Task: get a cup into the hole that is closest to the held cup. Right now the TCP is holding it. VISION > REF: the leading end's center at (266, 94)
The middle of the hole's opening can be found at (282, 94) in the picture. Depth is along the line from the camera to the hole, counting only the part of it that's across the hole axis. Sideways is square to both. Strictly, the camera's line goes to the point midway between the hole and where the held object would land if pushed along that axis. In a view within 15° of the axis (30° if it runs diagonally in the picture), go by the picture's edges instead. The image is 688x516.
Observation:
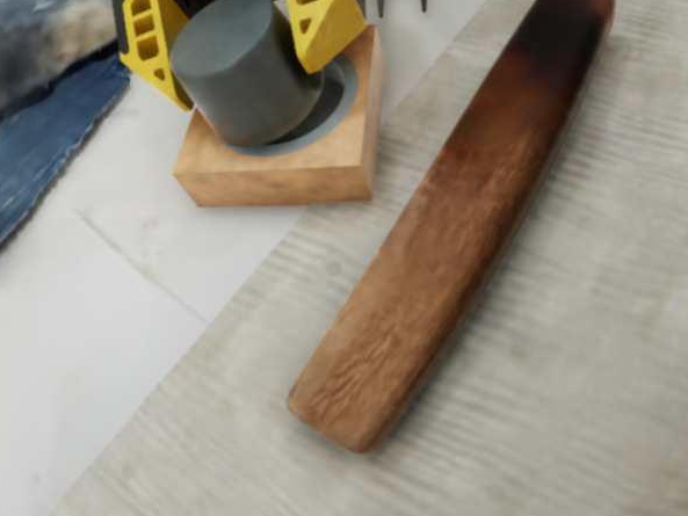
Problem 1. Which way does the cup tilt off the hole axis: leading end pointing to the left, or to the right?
Right

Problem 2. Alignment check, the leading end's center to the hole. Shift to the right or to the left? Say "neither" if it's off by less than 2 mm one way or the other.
Right

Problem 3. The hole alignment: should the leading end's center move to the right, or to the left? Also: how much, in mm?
Right, 7.0 mm
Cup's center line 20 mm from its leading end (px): (245, 66)
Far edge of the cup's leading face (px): (251, 60)
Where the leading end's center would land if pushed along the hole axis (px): (269, 101)
